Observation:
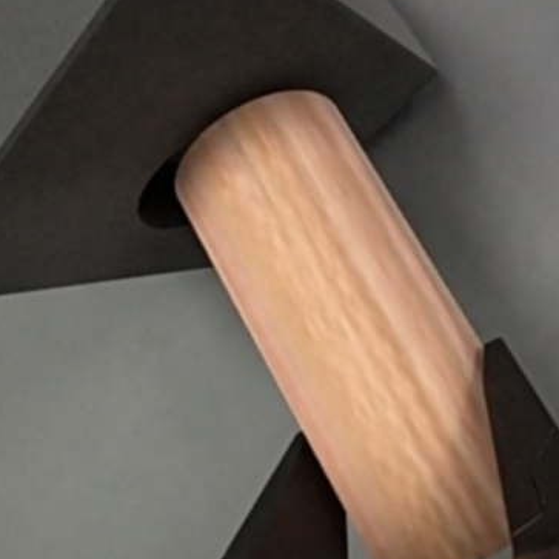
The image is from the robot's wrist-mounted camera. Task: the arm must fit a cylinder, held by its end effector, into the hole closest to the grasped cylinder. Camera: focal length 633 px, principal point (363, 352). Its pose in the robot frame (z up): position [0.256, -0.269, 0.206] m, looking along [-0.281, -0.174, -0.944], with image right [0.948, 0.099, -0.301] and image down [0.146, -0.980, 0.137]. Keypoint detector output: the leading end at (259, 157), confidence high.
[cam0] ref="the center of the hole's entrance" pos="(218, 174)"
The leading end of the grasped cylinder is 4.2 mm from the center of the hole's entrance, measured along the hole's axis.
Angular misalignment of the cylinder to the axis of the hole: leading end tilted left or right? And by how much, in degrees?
5° right
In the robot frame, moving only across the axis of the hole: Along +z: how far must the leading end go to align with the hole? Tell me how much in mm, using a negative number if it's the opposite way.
-1
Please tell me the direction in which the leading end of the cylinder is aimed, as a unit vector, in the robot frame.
[-0.64, 0.76, -0.15]
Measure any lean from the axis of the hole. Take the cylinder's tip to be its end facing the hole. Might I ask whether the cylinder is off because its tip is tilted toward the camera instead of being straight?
No
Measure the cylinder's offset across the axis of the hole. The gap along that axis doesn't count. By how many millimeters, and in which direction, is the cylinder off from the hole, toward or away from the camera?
5 mm toward the camera
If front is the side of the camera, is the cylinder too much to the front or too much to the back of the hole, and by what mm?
Too much to the front, 5 mm.
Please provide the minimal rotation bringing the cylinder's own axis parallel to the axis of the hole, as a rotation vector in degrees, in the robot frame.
[6, 6, 2]
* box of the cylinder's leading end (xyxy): [174, 89, 338, 213]
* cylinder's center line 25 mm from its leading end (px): (308, 242)
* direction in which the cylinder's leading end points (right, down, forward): [-0.49, -0.85, 0.19]
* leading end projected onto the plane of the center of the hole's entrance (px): (250, 143)
